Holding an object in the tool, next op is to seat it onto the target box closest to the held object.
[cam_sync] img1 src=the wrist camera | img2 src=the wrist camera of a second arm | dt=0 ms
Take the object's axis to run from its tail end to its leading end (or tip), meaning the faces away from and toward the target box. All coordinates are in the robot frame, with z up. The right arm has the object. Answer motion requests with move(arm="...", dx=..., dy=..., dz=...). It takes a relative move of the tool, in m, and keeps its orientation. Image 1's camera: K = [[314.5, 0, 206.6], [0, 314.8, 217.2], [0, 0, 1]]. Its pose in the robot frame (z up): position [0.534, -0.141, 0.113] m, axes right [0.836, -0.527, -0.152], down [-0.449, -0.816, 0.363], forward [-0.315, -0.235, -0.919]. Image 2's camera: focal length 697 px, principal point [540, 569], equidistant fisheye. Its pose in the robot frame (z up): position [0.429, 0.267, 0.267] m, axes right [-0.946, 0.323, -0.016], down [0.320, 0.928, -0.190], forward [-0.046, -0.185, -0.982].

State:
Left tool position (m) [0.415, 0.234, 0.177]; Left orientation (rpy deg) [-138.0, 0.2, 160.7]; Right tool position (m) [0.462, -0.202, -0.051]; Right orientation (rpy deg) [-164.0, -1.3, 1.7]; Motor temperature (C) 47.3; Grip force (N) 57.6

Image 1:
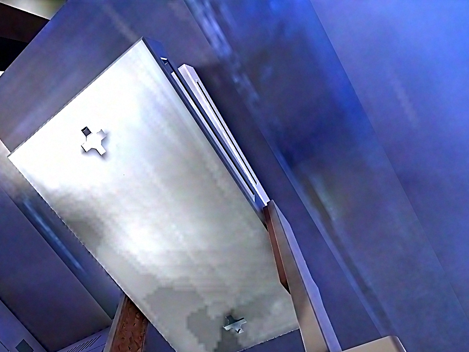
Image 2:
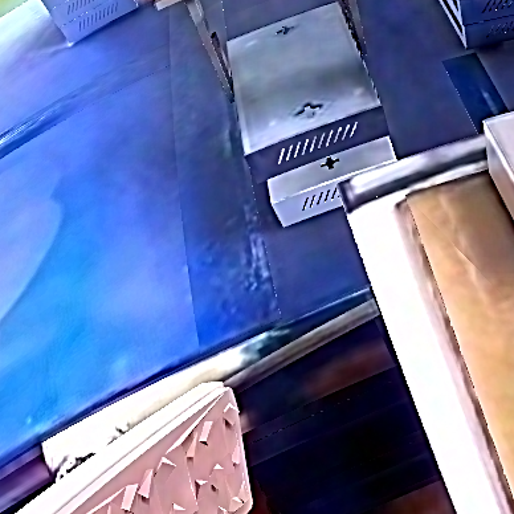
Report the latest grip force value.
57.6 N
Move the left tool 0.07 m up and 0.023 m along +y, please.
move(arm="left", dx=0.000, dy=0.023, dz=0.070)
